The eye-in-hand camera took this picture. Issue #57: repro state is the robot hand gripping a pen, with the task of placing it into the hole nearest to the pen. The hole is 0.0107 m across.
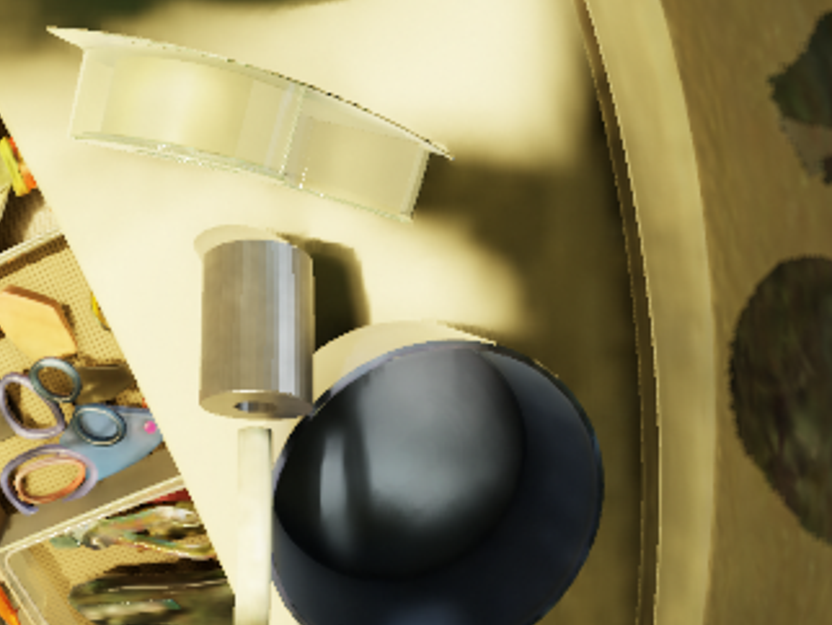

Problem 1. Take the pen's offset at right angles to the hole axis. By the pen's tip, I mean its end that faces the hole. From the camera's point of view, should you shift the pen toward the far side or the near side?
The far side
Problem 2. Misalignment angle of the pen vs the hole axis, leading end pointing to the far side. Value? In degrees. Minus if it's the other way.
-2
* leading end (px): [254, 429]
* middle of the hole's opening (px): [256, 407]
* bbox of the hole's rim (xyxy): [233, 401, 278, 412]
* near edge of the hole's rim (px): [256, 401]
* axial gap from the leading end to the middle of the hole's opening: 7.5 mm
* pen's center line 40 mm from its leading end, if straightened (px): [248, 605]
